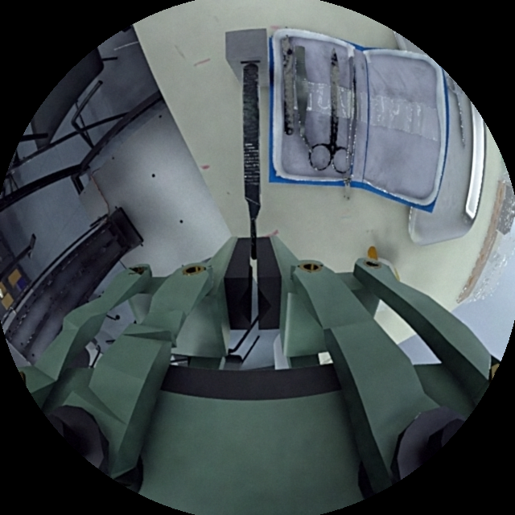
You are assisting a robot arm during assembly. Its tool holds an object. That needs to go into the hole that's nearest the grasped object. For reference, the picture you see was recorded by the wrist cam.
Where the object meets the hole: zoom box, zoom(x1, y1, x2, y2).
zoom(220, 40, 320, 140)
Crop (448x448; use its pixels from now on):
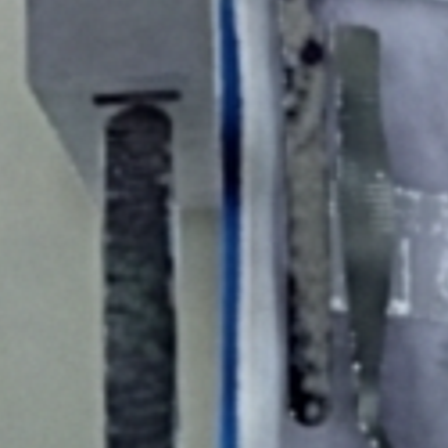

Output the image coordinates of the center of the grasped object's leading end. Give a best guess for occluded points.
(137, 107)

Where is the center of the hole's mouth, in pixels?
(136, 97)

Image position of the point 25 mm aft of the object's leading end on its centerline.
(139, 230)

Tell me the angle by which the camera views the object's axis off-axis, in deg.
46

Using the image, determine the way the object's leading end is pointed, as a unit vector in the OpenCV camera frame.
[-0.02, -0.96, -0.28]

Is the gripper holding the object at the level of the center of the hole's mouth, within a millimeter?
Yes

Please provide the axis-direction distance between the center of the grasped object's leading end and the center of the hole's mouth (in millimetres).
0.7

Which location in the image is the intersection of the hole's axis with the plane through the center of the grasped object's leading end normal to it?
(136, 101)

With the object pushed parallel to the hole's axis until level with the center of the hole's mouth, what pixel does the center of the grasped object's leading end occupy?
(137, 104)

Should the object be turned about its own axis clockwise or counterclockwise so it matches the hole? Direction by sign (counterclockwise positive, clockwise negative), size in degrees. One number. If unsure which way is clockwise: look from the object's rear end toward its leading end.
-2

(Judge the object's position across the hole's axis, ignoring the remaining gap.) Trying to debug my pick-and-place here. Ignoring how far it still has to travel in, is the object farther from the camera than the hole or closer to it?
Farther

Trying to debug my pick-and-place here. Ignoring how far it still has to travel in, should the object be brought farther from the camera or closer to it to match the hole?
Closer

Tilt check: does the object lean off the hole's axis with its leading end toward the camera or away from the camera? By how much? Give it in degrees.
18° away

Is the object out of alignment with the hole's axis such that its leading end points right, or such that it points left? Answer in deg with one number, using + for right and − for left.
1

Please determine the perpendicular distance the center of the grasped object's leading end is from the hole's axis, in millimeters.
2.4
